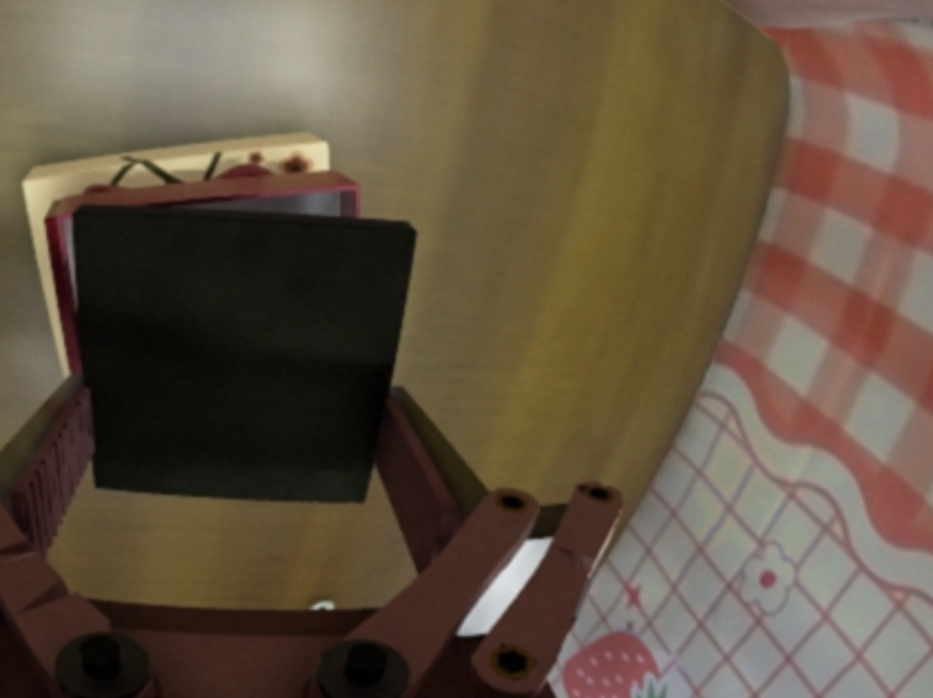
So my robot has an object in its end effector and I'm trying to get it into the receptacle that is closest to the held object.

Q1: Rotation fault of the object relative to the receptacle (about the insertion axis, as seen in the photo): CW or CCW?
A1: CW

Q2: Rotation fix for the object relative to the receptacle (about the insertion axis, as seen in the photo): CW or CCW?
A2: CCW

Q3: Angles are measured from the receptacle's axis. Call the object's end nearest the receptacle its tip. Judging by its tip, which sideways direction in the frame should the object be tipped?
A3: Left

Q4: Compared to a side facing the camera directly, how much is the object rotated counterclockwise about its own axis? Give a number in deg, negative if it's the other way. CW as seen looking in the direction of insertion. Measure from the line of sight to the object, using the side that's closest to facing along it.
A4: 0

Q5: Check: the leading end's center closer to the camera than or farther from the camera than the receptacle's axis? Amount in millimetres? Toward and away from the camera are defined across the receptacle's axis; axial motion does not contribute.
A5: closer, 3.1 mm

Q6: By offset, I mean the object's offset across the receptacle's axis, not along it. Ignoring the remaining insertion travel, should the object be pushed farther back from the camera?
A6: Yes.

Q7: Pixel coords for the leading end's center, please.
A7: (237, 363)

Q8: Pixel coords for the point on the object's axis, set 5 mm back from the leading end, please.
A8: (236, 373)

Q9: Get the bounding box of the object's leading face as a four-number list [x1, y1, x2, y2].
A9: [80, 203, 410, 486]

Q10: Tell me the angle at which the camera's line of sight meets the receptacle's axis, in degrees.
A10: 29 degrees

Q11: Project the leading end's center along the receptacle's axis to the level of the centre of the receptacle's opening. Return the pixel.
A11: (225, 331)

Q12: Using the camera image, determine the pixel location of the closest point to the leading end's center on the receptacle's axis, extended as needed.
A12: (234, 375)
